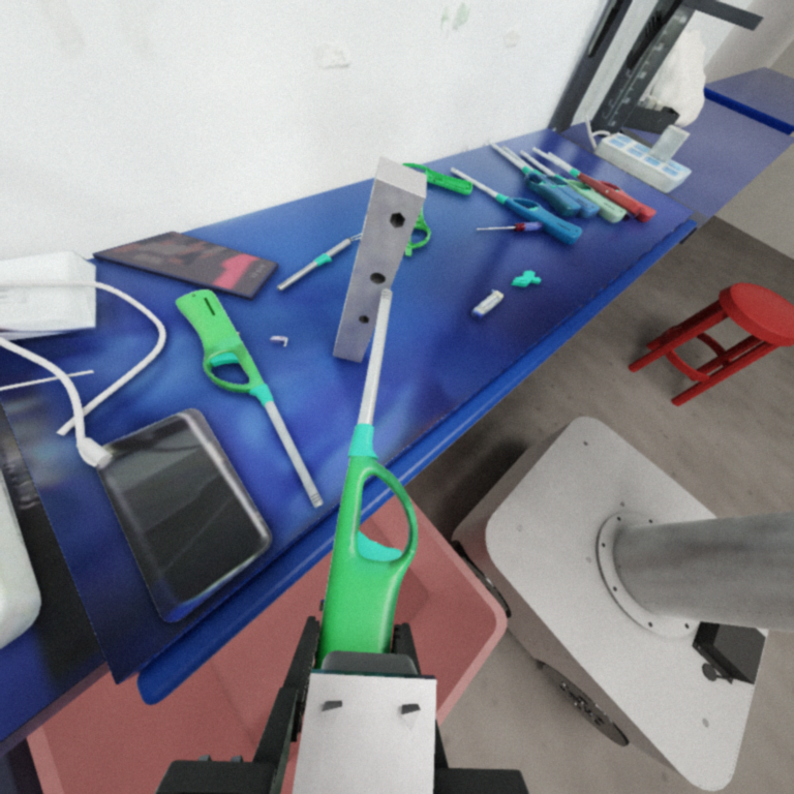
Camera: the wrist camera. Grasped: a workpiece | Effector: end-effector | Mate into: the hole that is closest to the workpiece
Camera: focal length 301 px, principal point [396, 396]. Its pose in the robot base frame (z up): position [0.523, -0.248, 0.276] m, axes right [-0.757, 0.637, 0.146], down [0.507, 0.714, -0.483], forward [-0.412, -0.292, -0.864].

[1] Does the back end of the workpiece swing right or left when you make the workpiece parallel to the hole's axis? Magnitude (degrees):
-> 0.4 deg right
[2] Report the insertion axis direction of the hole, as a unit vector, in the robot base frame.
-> [-0.69, -0.72, 0.00]
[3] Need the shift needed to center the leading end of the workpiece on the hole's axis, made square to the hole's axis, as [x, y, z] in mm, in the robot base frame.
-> [6.1, -5.9, -0.7]
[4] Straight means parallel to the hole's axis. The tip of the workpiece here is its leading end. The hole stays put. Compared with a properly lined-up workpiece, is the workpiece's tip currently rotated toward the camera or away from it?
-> The tip is rotated 5.2° toward the camera.
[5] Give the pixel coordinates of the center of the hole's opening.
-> [377, 278]
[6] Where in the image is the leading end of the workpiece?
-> [387, 291]
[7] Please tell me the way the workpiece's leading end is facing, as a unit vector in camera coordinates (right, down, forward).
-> [0.09, -0.91, 0.42]
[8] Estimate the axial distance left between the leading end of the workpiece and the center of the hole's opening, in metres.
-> 0.0134
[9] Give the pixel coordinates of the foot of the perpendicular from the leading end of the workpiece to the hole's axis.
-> [376, 290]
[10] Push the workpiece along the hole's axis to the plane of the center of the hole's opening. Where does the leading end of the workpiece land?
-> [388, 279]
